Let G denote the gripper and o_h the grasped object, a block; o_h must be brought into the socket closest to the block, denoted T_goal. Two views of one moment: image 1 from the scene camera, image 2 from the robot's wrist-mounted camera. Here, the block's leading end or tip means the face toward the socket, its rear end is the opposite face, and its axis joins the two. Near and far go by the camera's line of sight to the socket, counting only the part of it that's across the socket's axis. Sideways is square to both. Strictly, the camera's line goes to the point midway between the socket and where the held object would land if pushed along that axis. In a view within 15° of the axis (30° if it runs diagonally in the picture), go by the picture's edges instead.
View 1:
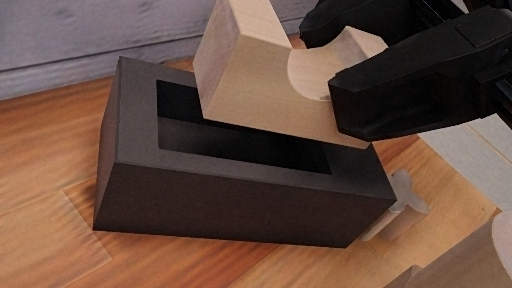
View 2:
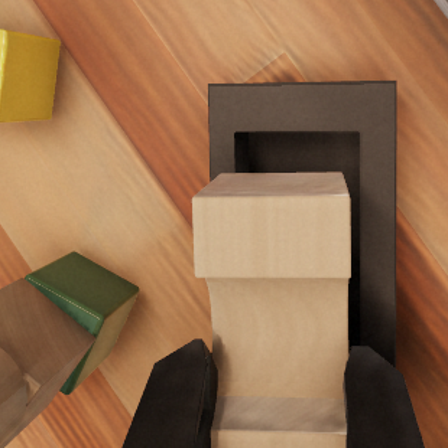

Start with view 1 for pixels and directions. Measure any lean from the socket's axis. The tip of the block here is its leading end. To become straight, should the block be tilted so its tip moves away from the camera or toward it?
It should be tilted so its tip moves away from the camera.
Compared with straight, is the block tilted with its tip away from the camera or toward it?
It's tilted with its tip toward the camera.
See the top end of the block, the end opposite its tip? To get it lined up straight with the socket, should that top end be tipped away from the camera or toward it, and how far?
Toward the camera, 5 degrees.
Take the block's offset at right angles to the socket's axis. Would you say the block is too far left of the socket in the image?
No
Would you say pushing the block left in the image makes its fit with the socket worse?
No
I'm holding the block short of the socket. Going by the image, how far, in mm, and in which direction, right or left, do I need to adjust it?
6.7 mm, left
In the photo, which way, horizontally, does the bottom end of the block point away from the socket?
Right
